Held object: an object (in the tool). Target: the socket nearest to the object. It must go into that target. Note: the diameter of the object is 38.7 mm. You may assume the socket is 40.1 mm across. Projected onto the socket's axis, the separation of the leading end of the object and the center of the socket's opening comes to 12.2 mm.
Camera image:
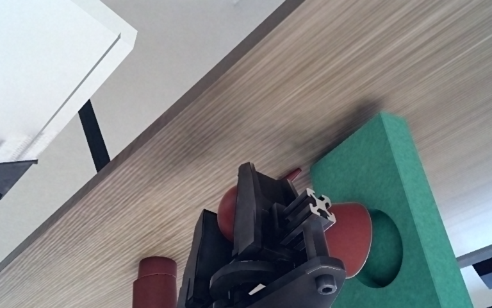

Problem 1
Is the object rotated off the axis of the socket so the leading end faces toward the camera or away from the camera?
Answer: Toward
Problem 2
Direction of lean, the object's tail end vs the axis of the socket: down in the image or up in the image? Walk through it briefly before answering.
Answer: Leading end at (352, 240)
50 mm back along its center line: (260, 214)
If it were straight, that would be at (266, 231)
The difference has a component of 16.9 px up in the image
At about 2.14 px/mm, that's 16.9 / 2.14 = 7.9 mm
Its tail end leans asin(7.9 / 50) = 9° that way, so its leading end points down in the image
Answer: Up
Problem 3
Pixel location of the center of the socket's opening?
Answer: (370, 246)
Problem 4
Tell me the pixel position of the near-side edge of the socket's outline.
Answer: (403, 250)
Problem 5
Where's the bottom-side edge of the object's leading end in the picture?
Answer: (346, 278)
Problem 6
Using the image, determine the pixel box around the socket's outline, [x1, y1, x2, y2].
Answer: [345, 208, 402, 288]
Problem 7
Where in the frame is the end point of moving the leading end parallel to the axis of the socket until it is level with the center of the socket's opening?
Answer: (371, 242)
